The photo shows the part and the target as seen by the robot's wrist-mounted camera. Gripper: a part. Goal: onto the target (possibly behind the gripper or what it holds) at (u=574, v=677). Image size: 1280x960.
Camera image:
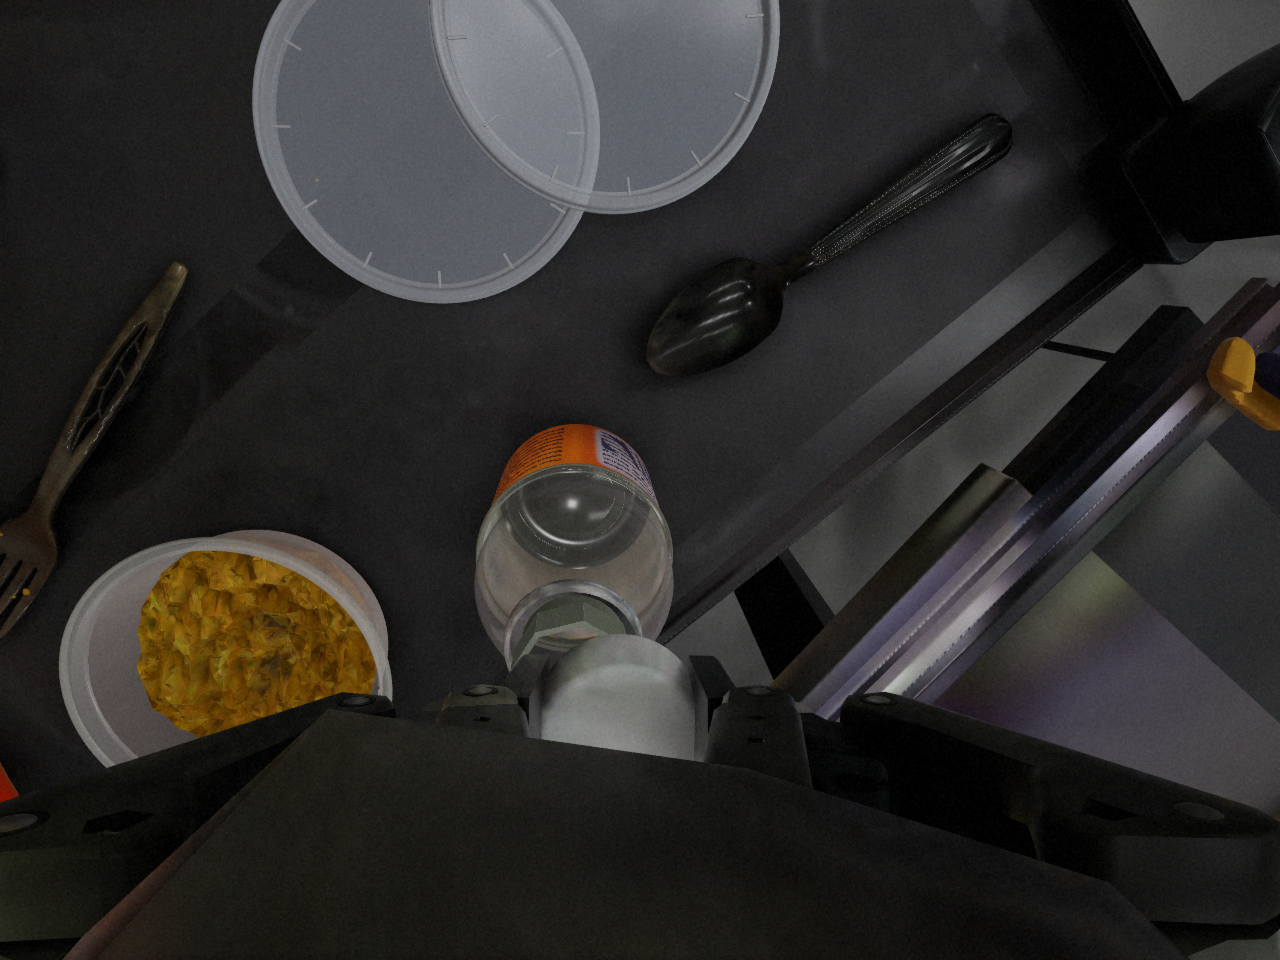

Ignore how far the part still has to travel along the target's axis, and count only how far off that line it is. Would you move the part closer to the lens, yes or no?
Yes
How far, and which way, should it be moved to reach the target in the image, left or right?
9.9 mm left
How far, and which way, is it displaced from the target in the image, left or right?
9.9 mm right
